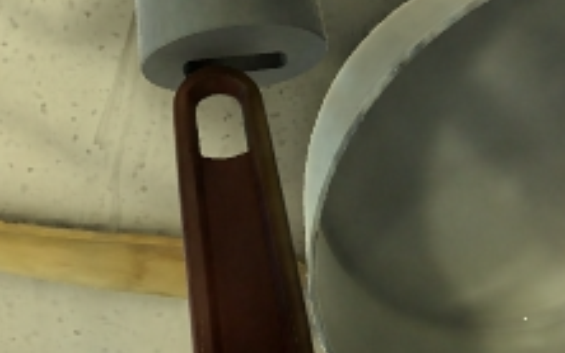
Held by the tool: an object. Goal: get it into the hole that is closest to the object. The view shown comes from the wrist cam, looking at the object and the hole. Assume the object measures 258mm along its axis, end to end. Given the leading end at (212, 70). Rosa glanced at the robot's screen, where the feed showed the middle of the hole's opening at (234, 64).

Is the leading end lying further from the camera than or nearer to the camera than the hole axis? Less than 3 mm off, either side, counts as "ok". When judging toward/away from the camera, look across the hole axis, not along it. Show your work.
Leading end at (212, 70), hole at (234, 64)
Gap along the axis ≈ 2.8 mm
Pushed straight in, it lands at (211, 59)
Its miss has a component of 8.0 px nearer to the camera
Scale that way ≈ 1.48 px/mm
Offset = 8.0 / 1.48 = 5.4 mm
So: nearer

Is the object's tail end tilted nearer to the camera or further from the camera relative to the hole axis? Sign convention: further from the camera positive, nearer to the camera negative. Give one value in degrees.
-14
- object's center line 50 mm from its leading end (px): (242, 295)
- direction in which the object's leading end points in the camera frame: [-0.12, -0.83, 0.55]
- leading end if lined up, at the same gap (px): (236, 75)
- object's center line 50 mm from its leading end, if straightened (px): (238, 299)
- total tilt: 14°
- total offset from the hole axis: 7.7 mm
